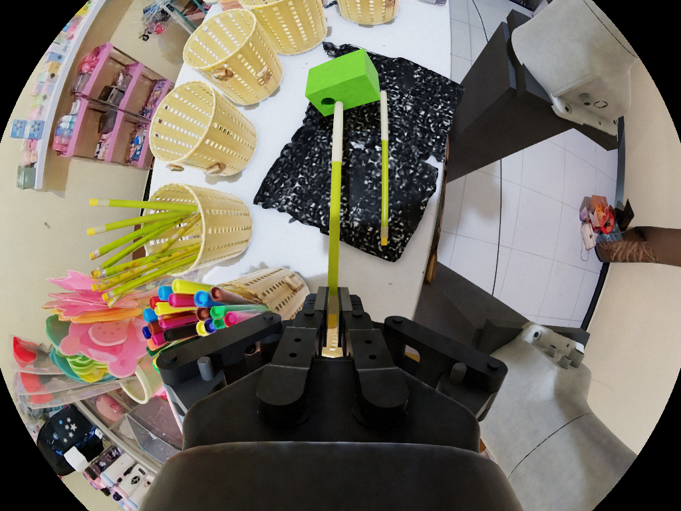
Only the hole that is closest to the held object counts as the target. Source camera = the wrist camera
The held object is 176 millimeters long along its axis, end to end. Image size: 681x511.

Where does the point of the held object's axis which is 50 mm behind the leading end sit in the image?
x=337, y=149
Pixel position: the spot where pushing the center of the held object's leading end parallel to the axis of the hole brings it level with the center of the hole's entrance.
x=339, y=102
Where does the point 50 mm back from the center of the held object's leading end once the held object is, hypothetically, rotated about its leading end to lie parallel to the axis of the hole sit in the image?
x=337, y=149
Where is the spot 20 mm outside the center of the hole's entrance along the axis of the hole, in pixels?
x=327, y=119
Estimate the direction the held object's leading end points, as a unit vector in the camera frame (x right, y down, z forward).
[0.02, -0.98, 0.18]
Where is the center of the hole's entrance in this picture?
x=328, y=102
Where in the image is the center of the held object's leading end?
x=339, y=103
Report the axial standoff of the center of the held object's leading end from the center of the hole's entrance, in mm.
0.5 mm
